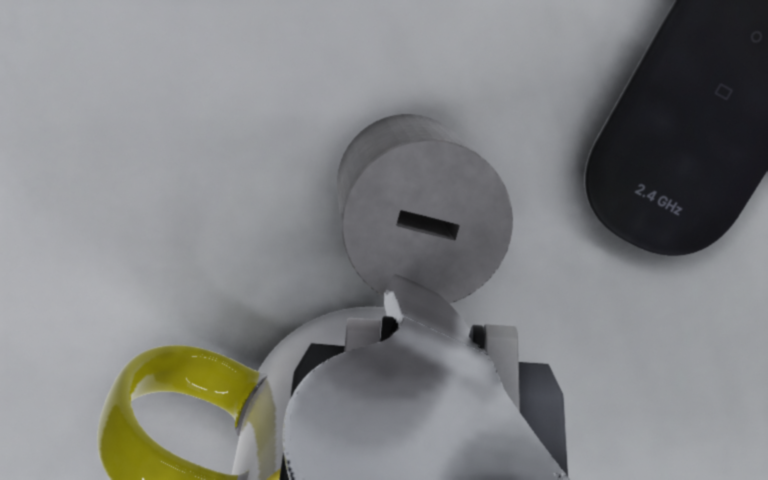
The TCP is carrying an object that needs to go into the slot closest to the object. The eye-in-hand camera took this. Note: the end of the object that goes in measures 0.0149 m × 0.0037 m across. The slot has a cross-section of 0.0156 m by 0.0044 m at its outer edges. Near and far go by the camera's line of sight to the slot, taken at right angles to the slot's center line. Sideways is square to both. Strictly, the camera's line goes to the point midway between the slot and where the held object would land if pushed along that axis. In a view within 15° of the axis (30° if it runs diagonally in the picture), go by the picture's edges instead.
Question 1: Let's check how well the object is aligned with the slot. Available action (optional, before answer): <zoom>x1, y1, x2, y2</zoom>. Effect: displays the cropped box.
<zoom>310, 190, 560, 440</zoom>
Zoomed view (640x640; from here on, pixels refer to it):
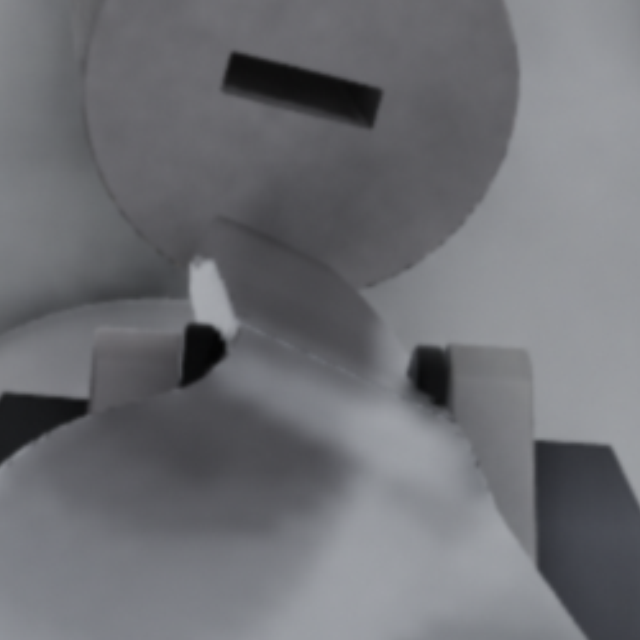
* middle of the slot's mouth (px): (302, 91)
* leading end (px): (266, 253)
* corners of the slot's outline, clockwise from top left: (231, 50), (384, 89), (371, 131), (219, 92)
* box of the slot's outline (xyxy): [219, 50, 384, 131]
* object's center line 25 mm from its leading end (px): (273, 272)
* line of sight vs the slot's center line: 15 degrees

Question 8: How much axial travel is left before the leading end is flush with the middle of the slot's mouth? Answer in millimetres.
Can't tell exactly when looking along the axis: roughly 0 to 20 mm. A look from the side would settle it.
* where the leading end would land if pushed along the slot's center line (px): (264, 249)

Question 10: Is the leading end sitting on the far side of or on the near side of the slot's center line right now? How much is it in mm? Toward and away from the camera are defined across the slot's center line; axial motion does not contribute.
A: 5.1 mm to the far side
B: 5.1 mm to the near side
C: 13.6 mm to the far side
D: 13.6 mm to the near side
C

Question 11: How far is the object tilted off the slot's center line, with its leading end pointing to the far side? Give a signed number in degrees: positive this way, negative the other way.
+14

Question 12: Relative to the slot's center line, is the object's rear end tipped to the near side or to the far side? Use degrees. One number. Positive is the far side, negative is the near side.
-14

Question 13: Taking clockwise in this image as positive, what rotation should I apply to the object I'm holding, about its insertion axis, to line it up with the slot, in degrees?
-10°

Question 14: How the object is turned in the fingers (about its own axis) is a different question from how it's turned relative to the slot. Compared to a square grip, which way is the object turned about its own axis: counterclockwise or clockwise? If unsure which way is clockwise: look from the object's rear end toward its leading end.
clockwise
